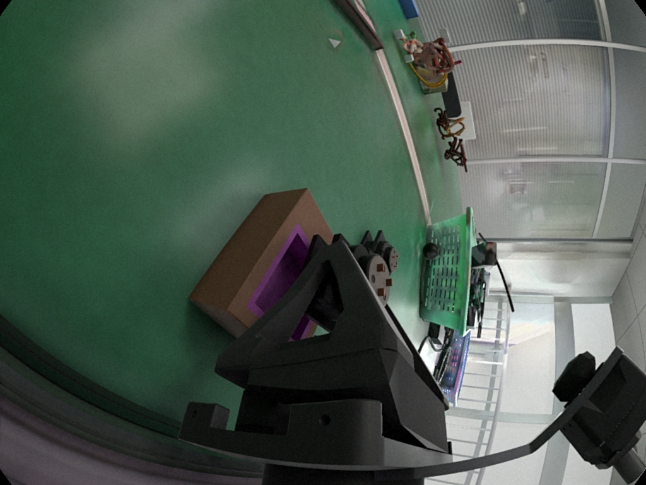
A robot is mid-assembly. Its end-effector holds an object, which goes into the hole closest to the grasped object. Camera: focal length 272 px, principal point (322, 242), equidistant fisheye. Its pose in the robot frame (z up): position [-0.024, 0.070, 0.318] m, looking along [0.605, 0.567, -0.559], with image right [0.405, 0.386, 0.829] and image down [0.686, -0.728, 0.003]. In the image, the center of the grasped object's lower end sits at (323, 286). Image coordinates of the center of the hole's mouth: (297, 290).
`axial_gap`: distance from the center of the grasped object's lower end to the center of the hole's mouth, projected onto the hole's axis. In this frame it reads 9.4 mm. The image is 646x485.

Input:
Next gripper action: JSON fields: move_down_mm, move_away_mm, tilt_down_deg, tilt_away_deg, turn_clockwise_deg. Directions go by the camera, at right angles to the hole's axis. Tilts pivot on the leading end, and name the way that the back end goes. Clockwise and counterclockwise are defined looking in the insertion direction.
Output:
{"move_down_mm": 3.8, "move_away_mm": -11.1, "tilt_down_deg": 9, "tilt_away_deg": 3, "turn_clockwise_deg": 6}

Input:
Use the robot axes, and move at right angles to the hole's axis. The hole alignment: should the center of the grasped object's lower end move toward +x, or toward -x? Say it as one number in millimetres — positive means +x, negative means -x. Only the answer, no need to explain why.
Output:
-7.5

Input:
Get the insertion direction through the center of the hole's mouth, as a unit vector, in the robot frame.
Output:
[0.00, 0.00, -1.00]

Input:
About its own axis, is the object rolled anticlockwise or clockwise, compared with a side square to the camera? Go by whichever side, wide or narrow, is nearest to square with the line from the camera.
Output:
clockwise

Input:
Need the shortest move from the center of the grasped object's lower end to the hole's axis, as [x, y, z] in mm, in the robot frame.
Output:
[-7.5, -9.0, 0.0]

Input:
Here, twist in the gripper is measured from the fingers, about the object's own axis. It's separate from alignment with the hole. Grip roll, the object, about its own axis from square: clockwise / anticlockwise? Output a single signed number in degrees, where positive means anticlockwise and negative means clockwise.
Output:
6

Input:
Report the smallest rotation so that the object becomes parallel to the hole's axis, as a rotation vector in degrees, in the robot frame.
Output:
[6, 8, 0]
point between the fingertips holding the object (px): (352, 272)
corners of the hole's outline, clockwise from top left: (297, 232), (328, 280), (298, 343), (254, 303)
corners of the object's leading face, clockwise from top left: (313, 234), (348, 272), (332, 335), (289, 304)
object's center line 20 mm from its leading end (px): (353, 283)
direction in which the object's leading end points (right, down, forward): [-0.80, 0.16, 0.57]
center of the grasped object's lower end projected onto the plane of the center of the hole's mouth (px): (309, 285)
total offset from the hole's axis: 11.7 mm
